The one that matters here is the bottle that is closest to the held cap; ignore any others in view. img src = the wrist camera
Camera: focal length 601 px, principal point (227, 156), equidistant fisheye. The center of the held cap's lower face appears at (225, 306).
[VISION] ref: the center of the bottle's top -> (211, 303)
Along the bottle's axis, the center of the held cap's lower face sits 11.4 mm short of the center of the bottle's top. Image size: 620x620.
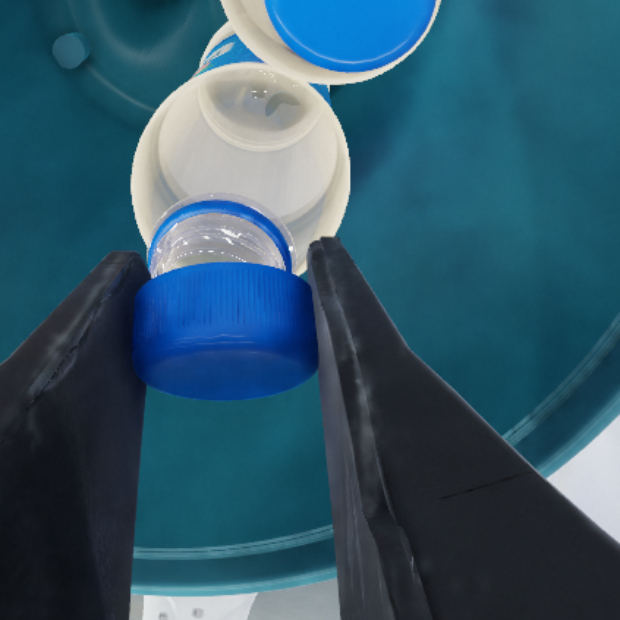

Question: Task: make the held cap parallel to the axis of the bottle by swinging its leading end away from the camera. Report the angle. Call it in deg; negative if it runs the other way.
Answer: 28
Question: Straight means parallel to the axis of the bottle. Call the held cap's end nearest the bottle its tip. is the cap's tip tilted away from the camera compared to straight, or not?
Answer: no
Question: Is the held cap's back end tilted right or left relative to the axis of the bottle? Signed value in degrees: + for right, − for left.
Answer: 12
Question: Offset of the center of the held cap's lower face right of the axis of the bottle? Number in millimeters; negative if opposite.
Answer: 2.5
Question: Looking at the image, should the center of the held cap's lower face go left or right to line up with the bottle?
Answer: Left
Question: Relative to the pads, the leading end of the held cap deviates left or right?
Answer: Left
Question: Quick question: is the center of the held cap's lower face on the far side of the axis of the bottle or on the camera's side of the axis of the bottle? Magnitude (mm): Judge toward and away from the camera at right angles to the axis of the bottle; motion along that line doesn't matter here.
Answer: 8.1 mm to the camera's side
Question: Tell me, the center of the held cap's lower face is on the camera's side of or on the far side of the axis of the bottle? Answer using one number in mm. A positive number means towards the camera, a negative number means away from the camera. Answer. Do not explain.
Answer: 8.1
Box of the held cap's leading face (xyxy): [134, 261, 315, 340]
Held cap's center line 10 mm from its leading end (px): (226, 361)
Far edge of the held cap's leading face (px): (208, 340)
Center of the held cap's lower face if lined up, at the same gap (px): (202, 339)
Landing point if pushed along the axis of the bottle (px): (232, 271)
